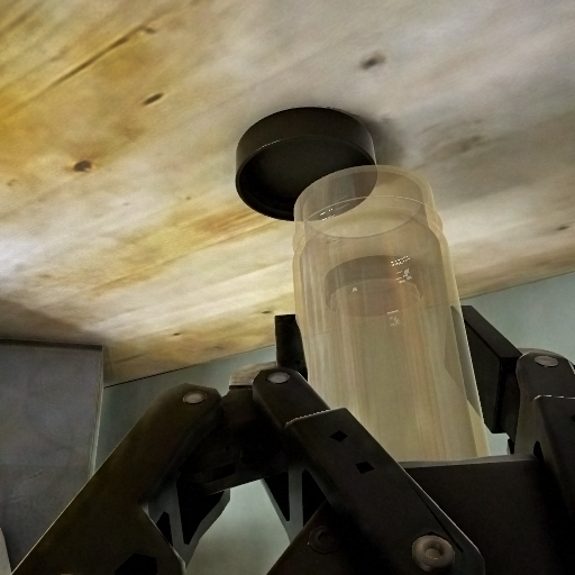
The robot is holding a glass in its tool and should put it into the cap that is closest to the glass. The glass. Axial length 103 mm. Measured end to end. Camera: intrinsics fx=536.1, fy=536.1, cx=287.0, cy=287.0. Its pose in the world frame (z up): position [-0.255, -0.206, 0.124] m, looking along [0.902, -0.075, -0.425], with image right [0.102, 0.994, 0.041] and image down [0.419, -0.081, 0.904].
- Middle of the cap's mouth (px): (306, 183)
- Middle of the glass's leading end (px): (362, 207)
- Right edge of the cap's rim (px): (374, 176)
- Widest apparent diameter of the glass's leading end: 140 px
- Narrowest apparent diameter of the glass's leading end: 74 px
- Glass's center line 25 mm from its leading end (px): (371, 276)
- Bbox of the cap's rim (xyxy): [238, 138, 374, 220]
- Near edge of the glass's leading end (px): (362, 165)
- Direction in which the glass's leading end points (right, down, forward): [-0.05, -0.91, 0.41]
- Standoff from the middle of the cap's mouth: 15.3 mm
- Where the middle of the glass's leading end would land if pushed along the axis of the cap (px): (357, 169)
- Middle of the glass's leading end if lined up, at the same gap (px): (308, 221)

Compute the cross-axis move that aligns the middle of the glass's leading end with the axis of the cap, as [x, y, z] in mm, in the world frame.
[5.5, -17.8, 0.0]

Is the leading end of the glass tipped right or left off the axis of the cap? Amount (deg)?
1° left

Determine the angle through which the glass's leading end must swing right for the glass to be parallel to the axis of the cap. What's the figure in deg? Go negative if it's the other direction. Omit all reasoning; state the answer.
1

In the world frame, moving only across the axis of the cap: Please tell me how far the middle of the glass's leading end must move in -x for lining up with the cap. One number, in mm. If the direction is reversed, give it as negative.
-5.5

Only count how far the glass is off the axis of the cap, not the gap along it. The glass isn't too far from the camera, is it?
No, it isn't.

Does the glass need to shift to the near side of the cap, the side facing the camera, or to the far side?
far

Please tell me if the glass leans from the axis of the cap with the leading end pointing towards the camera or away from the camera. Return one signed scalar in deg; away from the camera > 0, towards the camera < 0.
-1

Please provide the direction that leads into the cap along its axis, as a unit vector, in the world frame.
[0.00, 0.00, -1.00]

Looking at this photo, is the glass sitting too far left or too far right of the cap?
It's sitting too far right.

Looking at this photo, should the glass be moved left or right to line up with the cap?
It should be moved left.
